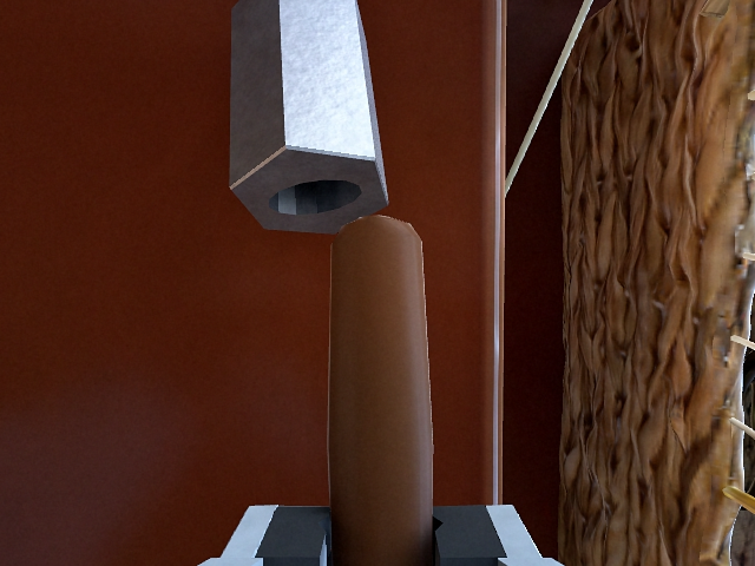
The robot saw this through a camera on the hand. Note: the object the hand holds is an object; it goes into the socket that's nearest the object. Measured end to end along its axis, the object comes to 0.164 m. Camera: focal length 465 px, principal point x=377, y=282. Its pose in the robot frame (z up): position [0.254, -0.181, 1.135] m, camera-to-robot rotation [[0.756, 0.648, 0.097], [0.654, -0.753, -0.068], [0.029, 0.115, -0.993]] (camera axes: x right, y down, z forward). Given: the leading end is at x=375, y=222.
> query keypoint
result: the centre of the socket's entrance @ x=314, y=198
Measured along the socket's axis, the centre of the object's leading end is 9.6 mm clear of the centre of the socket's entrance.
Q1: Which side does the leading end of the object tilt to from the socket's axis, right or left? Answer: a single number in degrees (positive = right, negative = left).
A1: 5
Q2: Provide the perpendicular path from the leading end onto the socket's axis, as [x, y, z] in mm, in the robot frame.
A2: [-6.1, -9.9, -4.1]
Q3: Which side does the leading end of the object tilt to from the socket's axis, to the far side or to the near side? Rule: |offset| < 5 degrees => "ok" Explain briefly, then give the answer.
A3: If it were straight, the object would be seen about 60° from end-on
It's seen about 76° from end-on
Its back end leans 76 - 60 = 16° to the far side, so its leading end points to the near side
Answer: Near side
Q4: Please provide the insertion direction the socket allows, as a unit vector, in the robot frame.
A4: [-0.64, 0.59, -0.48]
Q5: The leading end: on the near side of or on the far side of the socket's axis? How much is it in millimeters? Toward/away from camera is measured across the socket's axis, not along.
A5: Near side, 5.1 mm
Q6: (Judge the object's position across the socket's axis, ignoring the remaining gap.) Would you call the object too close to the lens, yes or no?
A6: Yes
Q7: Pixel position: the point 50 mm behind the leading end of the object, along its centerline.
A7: x=379, y=509
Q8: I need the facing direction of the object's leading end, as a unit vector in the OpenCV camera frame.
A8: [-0.02, -0.99, 0.12]
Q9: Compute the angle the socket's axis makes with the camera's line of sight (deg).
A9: 57 degrees
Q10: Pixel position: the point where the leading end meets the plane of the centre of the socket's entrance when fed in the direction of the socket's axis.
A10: x=369, y=178
